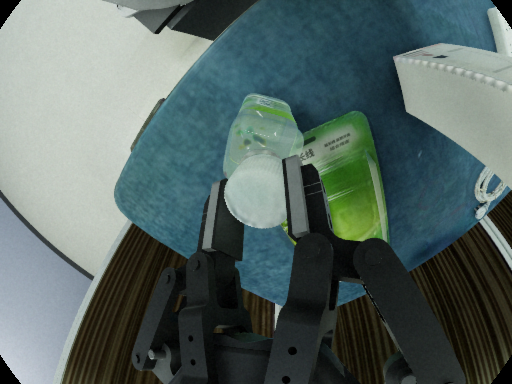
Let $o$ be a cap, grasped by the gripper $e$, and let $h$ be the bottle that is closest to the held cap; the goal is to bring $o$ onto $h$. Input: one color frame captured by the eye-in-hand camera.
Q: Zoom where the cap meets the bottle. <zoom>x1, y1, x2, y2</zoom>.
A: <zoom>210, 70, 350, 210</zoom>
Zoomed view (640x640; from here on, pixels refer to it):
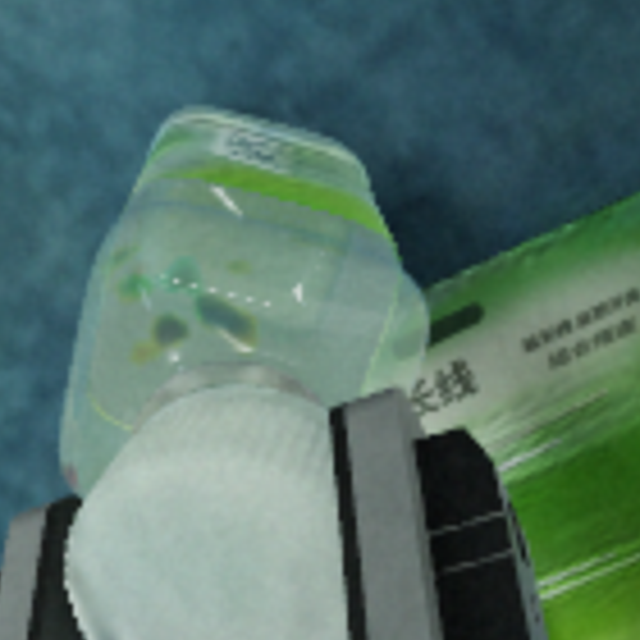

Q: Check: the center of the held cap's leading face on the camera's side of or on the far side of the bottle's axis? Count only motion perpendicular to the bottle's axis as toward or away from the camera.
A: camera's side

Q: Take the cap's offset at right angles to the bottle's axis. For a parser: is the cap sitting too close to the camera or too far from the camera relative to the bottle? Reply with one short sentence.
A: It is too close to the camera.
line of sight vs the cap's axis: 30.2°
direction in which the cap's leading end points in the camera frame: [0.23, -0.50, 0.84]
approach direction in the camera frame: [0.04, -0.59, 0.81]
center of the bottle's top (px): (234, 459)
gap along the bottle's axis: 36 mm

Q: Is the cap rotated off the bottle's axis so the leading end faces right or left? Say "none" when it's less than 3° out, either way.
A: right

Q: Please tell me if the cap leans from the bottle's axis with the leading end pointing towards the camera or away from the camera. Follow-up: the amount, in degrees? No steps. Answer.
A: 5.3° away

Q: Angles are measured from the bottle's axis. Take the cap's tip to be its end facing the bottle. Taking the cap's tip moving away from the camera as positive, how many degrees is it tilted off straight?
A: 5.3°
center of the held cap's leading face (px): (250, 519)
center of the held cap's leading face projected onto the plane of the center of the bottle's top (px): (252, 380)
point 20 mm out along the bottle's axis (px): (230, 535)
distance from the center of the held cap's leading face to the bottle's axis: 14 mm
